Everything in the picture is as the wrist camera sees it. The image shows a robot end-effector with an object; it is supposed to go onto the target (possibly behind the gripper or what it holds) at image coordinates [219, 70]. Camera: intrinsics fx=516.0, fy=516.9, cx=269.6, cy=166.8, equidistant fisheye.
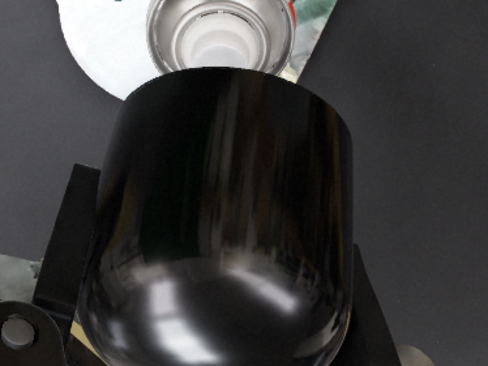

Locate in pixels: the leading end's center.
(232, 150)
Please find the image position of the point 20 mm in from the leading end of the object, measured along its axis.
(221, 232)
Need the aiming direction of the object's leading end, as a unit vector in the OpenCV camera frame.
[0.07, -0.83, 0.55]
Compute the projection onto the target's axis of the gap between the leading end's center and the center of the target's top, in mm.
44.6
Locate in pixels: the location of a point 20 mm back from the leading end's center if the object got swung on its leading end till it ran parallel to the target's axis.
(234, 213)
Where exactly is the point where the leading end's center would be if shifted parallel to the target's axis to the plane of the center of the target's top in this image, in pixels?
(229, 59)
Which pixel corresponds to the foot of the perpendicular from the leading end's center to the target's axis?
(219, 163)
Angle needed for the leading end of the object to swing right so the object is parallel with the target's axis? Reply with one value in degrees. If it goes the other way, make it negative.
-8
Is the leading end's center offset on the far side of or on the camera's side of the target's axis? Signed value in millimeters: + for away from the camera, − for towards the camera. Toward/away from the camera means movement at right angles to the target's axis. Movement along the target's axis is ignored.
-3.6
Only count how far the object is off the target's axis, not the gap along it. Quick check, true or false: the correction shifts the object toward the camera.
False
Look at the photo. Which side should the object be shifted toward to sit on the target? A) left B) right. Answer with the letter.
A
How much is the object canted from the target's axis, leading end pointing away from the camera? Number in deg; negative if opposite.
-19
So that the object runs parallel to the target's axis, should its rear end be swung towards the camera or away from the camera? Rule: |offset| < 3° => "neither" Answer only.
towards
